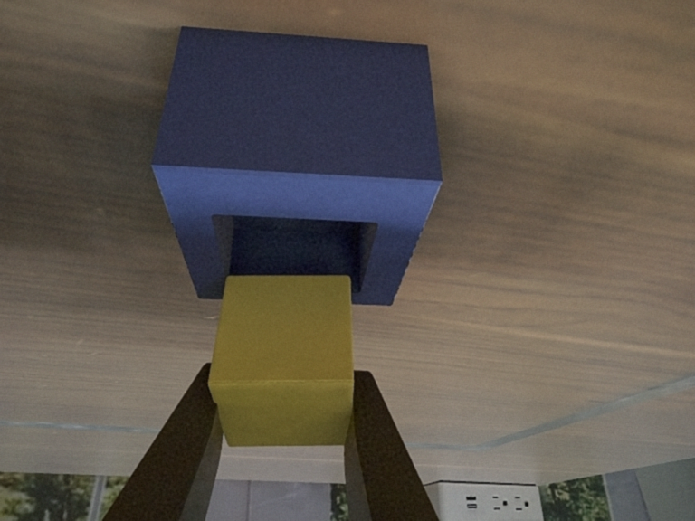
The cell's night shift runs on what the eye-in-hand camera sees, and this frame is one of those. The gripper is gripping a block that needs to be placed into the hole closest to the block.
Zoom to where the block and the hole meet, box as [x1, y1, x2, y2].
[130, 141, 510, 521]
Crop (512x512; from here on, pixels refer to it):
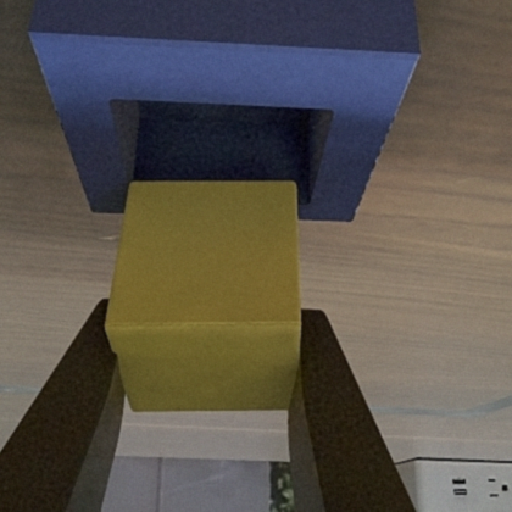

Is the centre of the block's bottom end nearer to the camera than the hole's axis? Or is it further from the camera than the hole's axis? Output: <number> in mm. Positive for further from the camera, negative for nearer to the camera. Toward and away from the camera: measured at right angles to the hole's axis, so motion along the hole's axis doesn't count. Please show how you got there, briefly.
Leading end at [217, 230], hole at [221, 158]
Gap along the axis ≈ 3.4 mm
Pushed straight in, it lands at [218, 210]
Its miss has a component of 51.9 px further from the camera
Scale that way ≈ 2.97 px/mm
Offset = 51.9 / 2.97 = 17.5 mm
=> 17.5

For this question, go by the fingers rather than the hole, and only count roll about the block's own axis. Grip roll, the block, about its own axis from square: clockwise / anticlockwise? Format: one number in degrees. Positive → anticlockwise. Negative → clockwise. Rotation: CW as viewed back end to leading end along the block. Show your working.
Across its leading end, its midline runs from [139, 230] to [294, 230]
Square in the fingers, that would run from [139, 226] to [294, 234]
So it's rolled about 5° anticlockwise
=> 5

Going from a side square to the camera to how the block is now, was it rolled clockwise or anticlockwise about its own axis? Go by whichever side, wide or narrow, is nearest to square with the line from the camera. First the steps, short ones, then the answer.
Across its leading end, its midline runs from [139, 230] to [294, 230]
Square to the camera, that would run from [139, 226] to [294, 234]
So it's rolled about 5° anticlockwise
=> Anticlockwise

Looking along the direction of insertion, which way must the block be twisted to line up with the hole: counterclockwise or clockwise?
clockwise

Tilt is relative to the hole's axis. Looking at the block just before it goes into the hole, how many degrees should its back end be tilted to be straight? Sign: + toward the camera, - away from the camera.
-14°

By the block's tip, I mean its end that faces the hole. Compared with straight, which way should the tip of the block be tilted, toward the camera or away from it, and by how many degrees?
Toward the camera, 14°
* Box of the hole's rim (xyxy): [108, 98, 334, 205]
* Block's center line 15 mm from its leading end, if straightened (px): [212, 322]
